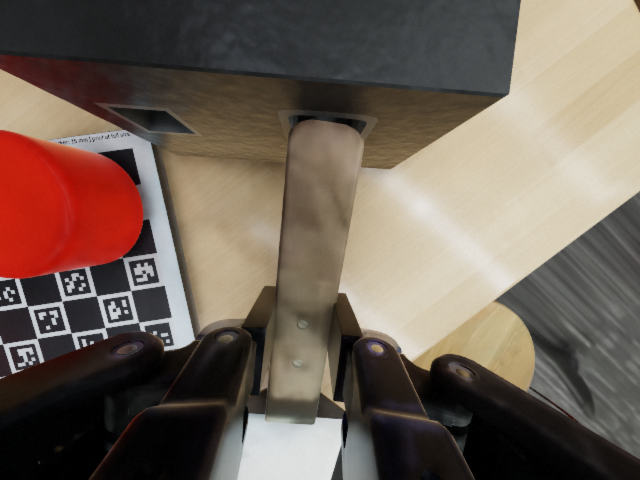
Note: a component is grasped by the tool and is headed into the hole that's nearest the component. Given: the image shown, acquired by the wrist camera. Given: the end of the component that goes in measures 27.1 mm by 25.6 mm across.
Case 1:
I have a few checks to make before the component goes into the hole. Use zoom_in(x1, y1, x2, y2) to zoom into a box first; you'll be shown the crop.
zoom_in(160, 50, 500, 390)
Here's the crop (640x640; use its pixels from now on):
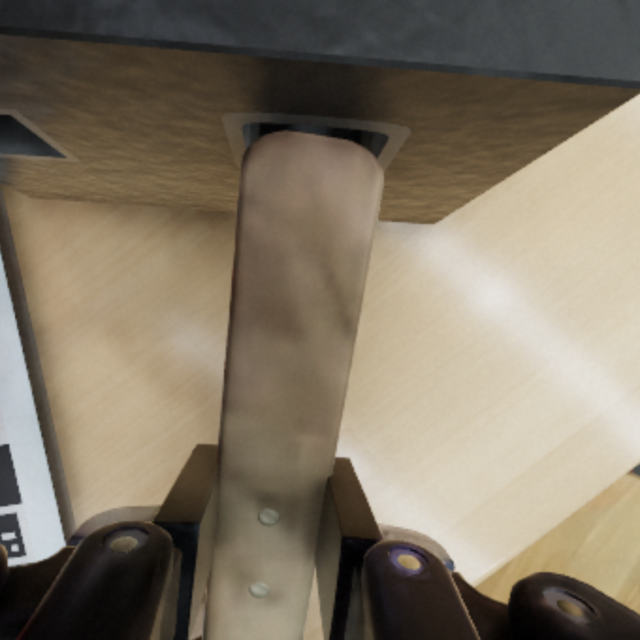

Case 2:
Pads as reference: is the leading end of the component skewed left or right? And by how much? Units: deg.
1 deg right

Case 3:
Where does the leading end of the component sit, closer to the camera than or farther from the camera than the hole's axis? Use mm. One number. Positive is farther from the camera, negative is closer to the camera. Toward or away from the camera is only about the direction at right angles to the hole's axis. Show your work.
Leading end at [313, 158], hole at [311, 158]
Gap along the axis ≈ 1.4 mm
Pushed straight in, it lands at [313, 151]
Its miss has a component of 7.7 px closer to the camera
Scale that way ≈ 2.03 px/mm
Offset = 7.7 / 2.03 = 3.8 mm
Answer: -3.8

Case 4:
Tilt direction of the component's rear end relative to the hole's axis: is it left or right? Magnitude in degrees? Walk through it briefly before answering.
Leading end at [313, 158]
50 mm back along its center line: [283, 400]
If it were straight, that would be at [300, 401]
The difference has a component of 16.9 px left
At about 4.67 px/mm, that's 16.9 / 4.67 = 3.6 mm
Its rear end leans asin(3.6 / 50) = 4° that way, so its leading end points right
Answer: 4 deg left

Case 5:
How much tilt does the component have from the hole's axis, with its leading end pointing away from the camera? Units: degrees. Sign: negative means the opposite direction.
0

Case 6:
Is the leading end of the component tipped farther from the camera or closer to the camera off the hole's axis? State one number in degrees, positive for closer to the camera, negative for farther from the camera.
0

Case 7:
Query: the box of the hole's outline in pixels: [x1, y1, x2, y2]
[243, 122, 386, 184]

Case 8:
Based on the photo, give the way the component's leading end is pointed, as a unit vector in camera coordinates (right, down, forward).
[0.12, -0.99, -0.10]
